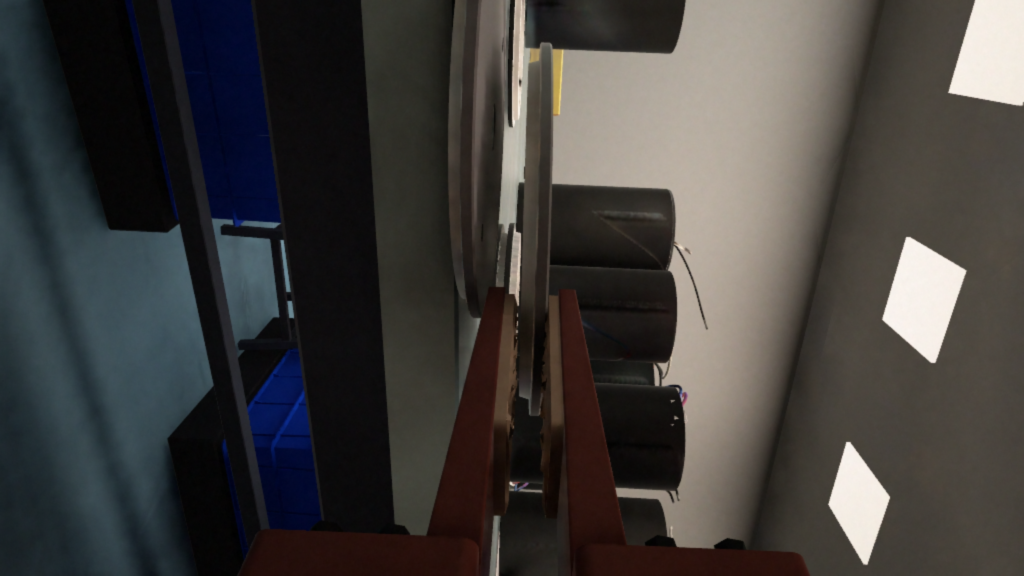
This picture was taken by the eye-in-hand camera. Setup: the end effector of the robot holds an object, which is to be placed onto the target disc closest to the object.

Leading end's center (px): x=523, y=233
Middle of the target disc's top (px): x=494, y=127
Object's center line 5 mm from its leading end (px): x=542, y=233
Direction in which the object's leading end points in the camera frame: [-1.00, -0.03, 0.02]
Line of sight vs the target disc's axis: 86.4°
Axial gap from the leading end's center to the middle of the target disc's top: 8.4 mm
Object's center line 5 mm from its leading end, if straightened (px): x=542, y=234
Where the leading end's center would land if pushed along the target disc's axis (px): x=492, y=231
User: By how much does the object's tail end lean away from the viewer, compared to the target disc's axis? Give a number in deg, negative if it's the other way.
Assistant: 0.4
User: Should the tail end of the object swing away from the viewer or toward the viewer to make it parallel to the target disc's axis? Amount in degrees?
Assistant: 0.4° toward
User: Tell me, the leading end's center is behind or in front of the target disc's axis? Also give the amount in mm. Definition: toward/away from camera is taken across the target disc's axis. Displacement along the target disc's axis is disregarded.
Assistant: Can't tell exactly from this view: probably between 0.0 mm and 11.0 mm behind. I'd look again from closer, or from another side.
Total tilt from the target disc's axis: 1.2°
